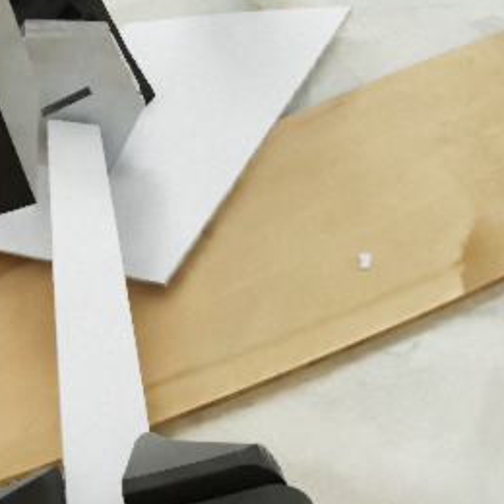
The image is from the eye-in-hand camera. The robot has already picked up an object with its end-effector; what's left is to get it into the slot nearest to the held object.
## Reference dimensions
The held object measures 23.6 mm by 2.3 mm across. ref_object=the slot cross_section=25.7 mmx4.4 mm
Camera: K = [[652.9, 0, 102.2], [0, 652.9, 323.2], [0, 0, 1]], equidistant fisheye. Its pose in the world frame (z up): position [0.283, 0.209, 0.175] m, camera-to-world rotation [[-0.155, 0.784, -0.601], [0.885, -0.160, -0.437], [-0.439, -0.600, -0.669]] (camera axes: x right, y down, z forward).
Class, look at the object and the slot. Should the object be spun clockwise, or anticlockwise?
anticlockwise

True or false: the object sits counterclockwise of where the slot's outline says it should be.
False.
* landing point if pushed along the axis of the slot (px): [72, 121]
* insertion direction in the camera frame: [-0.10, -0.71, 0.70]

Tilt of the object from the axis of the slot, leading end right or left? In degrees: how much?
right, 1.0°

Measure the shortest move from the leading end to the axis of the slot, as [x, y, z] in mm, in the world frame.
[-0.4, 1.4, 10.5]
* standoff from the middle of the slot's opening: 3.2 mm
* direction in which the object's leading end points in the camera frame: [-0.09, -0.72, 0.69]
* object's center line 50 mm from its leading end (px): [79, 184]
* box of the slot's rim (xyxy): [37, 86, 92, 118]
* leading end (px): [73, 124]

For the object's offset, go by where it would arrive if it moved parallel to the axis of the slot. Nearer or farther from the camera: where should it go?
nearer

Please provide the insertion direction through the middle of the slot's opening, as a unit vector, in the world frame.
[-0.96, -0.28, 0.00]

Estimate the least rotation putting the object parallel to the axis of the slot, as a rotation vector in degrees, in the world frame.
[0, 0, 1]
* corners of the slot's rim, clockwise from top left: [37, 111], [88, 86], [92, 94], [41, 118]

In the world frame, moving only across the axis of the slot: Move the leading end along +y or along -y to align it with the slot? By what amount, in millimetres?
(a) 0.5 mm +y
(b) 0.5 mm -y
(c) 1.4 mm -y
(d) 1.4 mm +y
d

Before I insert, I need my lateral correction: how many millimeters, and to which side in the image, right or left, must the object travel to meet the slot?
2.4 mm, left

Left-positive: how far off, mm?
-2.4 mm

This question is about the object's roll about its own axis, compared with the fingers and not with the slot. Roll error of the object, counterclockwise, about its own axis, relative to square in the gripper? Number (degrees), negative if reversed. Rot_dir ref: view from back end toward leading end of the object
-26.1

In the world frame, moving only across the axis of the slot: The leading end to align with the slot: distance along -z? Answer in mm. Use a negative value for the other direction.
-10.5
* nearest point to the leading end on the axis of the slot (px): [65, 105]
